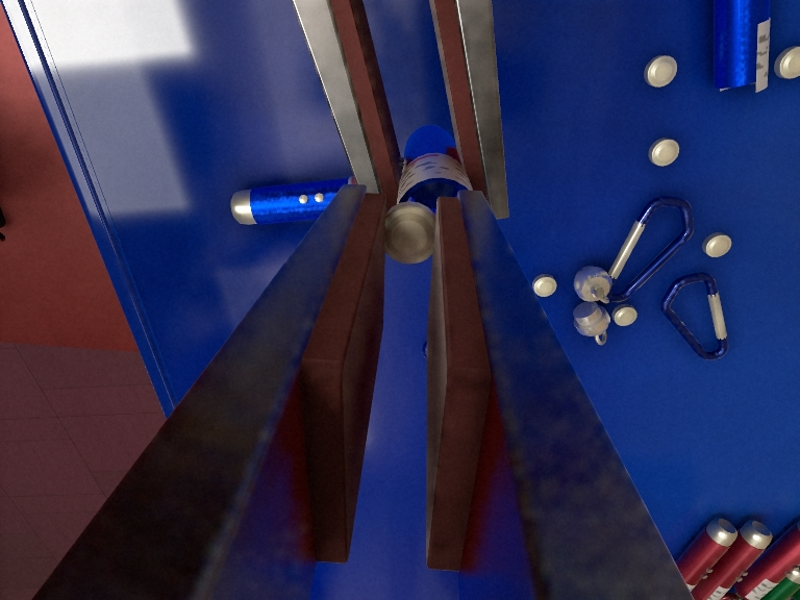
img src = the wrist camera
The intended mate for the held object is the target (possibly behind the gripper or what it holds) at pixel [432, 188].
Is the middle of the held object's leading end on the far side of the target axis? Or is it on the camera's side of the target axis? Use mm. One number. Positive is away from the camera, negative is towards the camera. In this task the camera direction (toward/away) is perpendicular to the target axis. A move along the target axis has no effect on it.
0

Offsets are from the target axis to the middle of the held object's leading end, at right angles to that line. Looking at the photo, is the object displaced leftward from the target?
Yes

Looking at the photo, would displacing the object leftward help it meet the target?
No

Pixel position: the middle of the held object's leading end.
(410, 229)

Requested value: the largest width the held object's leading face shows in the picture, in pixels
59 px

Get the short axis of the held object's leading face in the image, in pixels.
56 px

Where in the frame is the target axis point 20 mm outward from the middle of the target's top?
(434, 224)

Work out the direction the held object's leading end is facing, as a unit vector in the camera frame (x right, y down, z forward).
[0.05, -0.44, 0.90]

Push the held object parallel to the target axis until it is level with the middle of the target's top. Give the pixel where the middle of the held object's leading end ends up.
(412, 186)
